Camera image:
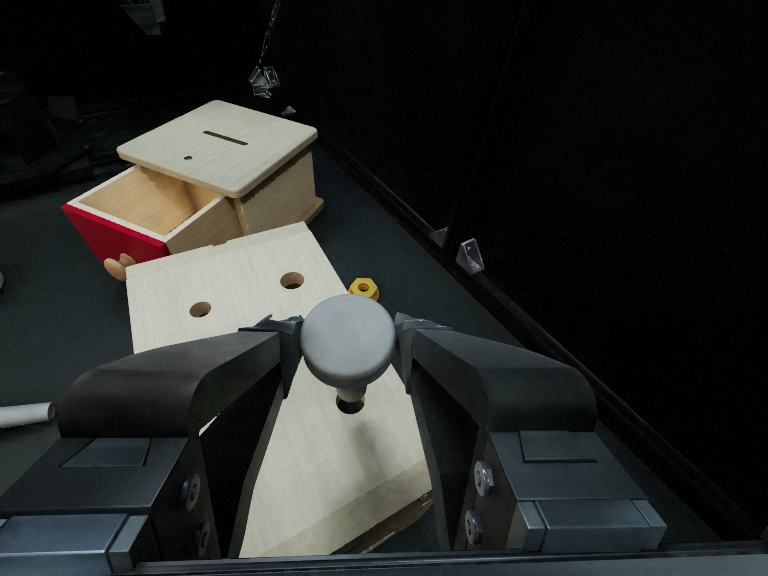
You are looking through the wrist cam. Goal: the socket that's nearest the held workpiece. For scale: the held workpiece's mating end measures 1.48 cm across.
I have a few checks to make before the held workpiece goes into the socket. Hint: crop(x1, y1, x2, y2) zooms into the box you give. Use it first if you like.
crop(270, 260, 460, 450)
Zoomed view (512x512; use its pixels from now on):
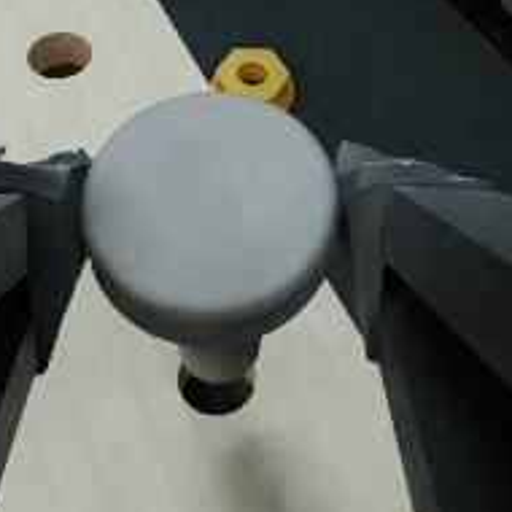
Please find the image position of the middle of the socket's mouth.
[217, 376]
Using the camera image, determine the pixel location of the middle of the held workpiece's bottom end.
[219, 343]
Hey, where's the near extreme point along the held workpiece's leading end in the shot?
[219, 384]
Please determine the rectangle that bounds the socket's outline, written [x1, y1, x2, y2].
[177, 340, 256, 415]
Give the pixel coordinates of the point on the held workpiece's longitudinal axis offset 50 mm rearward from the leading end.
[212, 210]
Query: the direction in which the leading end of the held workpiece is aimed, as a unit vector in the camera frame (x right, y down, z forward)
[-0.05, 0.58, 0.81]
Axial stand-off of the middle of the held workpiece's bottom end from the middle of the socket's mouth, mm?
23.7 mm
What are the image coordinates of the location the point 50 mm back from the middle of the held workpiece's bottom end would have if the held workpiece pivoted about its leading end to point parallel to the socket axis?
[222, 181]
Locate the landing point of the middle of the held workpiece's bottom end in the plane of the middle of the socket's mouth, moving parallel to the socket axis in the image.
[218, 397]
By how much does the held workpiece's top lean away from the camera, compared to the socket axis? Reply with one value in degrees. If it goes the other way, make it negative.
-5
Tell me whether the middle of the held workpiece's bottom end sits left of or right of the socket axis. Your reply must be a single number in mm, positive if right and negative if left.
0.3
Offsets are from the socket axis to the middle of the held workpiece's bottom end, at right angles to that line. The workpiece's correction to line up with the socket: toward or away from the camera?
Away
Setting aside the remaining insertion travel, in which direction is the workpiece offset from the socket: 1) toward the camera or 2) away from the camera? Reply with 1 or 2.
1
